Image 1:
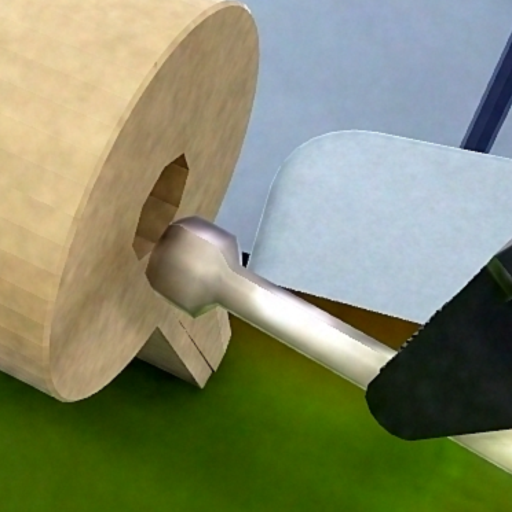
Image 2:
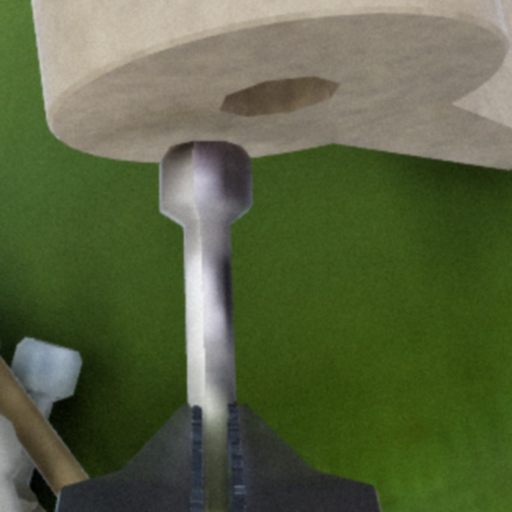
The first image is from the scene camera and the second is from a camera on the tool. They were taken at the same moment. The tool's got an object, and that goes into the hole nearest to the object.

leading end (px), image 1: (167, 250)
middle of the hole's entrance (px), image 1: (161, 207)
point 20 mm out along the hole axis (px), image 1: (303, 270)
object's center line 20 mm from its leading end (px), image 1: (308, 330)
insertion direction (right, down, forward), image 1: [-0.84, -0.39, 0.37]
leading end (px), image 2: (204, 149)
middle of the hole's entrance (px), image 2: (279, 97)
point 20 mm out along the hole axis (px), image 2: (307, 259)
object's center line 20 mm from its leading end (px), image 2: (209, 319)
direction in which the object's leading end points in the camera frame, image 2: [-0.03, -0.96, 0.27]
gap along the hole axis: 6 mm
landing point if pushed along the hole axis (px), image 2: (197, 104)
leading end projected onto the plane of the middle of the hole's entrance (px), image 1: (126, 231)
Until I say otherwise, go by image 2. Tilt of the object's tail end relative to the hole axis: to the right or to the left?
left
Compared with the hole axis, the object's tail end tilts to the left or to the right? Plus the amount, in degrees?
7 degrees left
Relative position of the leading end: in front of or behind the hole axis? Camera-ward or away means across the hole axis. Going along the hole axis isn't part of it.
in front
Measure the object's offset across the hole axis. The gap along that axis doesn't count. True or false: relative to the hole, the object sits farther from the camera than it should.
False
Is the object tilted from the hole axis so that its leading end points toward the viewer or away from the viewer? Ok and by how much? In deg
0 degrees
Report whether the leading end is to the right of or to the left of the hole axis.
left
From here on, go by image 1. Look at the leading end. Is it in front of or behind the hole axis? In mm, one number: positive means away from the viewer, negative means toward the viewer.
-9
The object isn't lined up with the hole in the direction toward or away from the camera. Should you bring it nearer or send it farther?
Farther
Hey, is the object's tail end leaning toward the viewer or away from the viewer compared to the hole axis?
toward
